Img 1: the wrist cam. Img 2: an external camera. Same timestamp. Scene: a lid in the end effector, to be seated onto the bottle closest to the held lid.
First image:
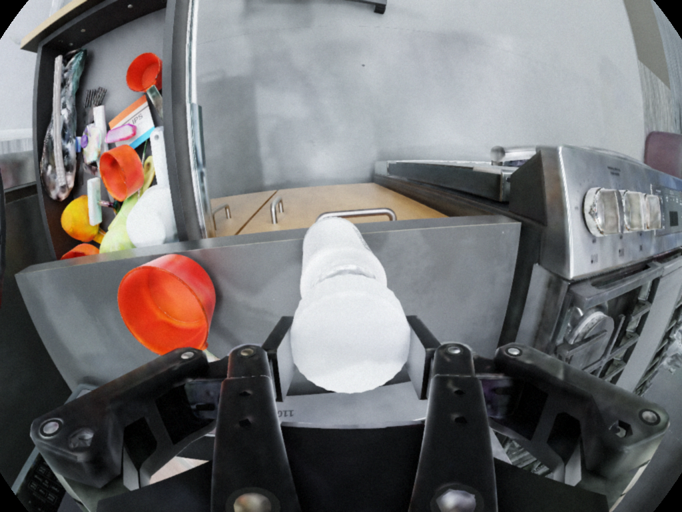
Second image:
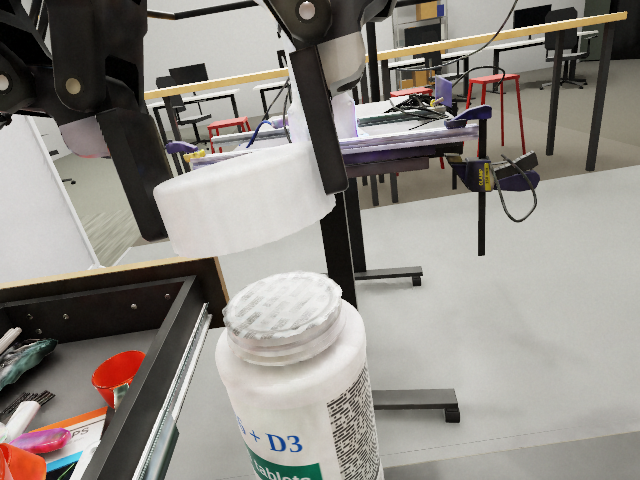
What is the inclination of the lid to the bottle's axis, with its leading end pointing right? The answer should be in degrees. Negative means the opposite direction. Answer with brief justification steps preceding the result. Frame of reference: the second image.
Leading end at (256, 222)
10 mm back along its center line: (246, 192)
If it were straight, that would be at (249, 192)
The difference has a component of 2.7 px left
At about 3.33 px/mm, that's 2.7 / 3.33 = 0.8 mm
Its back end leans asin(0.8 / 10) = 5° that way, so its leading end points right
Answer: 5

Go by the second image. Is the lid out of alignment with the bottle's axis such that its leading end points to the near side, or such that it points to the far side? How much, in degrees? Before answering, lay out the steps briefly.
If it were straight, the lid would be seen about 69° from end-on
It's seen about 77° from end-on
Its back end leans 77 - 69 = 8° to the far side, so its leading end points to the near side
Answer: near side, 8°

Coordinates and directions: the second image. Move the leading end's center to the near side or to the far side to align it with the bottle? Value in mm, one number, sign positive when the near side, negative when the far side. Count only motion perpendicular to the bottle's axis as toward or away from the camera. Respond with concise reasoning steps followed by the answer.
The second image: leading end at (256, 222), bottle at (281, 299)
The first image: leading end at (349, 326), bottle at (347, 300)
Let g be the gap along the axis, d the offset away from the second image's camera, and s the offset to the right in the second image
s ≈ -2.2 mm
In the second image it looks 24.9 mm out along the axis: 0.85 g + 0.53 d + 0.01 s = 24.9
In the first image it looks 12.2 mm out along the axis: 0.5 g - 0.87 d = 12.2
Solving: g = 28.0 mm, d = 2.1 mm
Answer: 2.1

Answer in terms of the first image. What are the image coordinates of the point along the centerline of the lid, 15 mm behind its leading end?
(350, 343)

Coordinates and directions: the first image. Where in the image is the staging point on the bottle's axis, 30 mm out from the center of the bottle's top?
(355, 331)

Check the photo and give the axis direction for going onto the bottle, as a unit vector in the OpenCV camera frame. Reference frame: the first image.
[-0.11, -0.34, 0.93]

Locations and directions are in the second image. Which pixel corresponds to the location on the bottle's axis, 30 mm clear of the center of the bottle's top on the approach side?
(262, 217)

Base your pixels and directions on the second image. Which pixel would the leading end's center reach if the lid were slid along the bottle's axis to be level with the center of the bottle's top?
(274, 297)

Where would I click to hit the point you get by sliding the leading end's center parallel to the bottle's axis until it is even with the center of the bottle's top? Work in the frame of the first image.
(342, 297)

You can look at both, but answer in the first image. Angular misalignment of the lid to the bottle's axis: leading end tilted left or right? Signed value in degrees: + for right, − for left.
5
